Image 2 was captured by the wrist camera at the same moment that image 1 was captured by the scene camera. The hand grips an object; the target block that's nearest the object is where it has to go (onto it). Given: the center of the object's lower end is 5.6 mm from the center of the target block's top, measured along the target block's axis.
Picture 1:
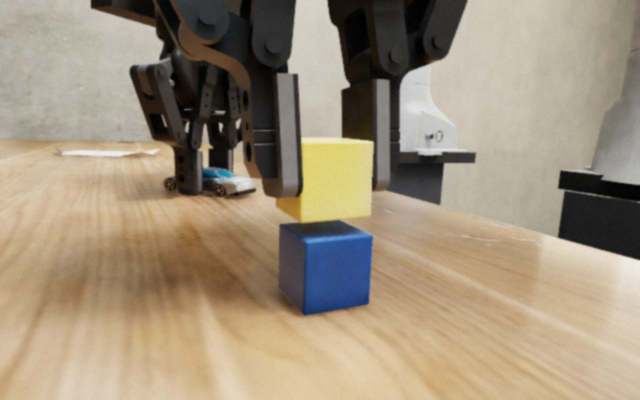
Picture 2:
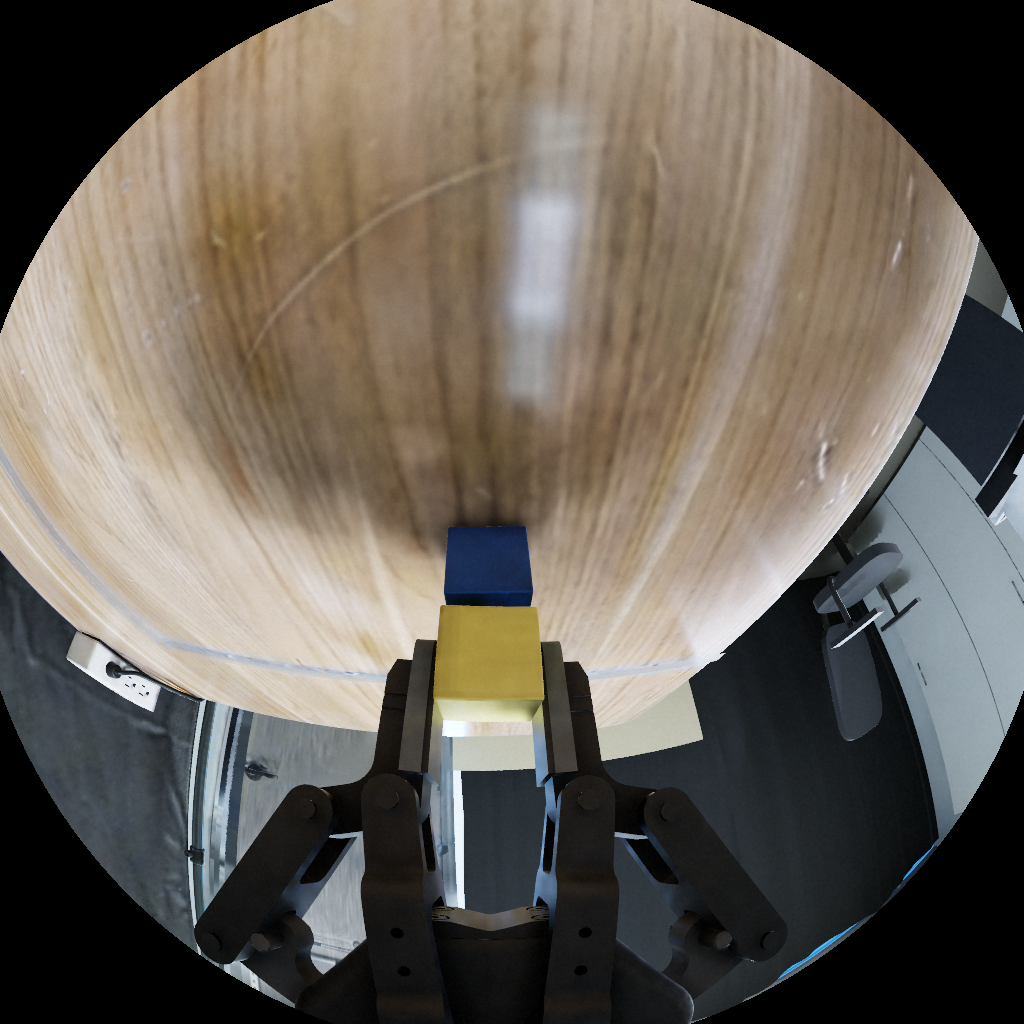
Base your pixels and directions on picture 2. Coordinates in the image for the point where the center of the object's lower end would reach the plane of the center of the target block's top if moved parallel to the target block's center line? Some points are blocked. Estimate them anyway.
(487, 610)
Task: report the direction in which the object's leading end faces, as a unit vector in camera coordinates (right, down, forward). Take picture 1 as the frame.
[-0.02, 0.98, 0.20]
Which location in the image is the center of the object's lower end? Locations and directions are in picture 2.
(488, 626)
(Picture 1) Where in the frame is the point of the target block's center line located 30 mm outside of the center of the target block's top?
(328, 143)
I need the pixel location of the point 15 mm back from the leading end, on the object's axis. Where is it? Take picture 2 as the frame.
(487, 675)
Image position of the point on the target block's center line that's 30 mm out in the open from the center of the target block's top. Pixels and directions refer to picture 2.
(491, 709)
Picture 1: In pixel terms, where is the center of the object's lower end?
(321, 212)
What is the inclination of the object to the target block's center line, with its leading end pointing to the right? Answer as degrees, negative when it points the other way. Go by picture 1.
1
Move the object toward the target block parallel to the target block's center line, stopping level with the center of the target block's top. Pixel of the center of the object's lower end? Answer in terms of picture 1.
(320, 227)
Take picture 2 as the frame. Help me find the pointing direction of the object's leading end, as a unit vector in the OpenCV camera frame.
[-0.03, -0.72, 0.69]
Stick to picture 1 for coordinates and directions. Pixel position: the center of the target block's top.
(324, 229)
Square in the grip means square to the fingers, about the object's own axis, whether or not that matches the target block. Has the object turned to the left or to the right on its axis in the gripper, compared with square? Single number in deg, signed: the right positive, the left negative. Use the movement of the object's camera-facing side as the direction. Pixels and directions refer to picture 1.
-1
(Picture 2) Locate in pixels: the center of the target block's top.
(488, 614)
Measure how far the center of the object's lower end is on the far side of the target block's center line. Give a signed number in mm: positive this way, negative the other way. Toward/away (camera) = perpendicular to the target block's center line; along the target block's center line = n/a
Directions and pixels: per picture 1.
2
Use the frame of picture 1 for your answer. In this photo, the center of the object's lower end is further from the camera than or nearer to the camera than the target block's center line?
Further
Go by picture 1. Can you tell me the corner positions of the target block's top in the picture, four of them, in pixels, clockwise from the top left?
(278, 223), (339, 219), (374, 235), (305, 241)
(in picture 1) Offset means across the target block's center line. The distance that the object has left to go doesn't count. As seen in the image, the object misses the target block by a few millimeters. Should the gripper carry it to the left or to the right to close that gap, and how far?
To the right, 1 mm
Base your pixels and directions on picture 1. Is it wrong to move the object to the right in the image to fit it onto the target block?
No
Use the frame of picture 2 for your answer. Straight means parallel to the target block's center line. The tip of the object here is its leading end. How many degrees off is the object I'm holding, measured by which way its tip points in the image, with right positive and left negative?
2°
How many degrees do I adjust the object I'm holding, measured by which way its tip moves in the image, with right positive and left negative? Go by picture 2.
-2°
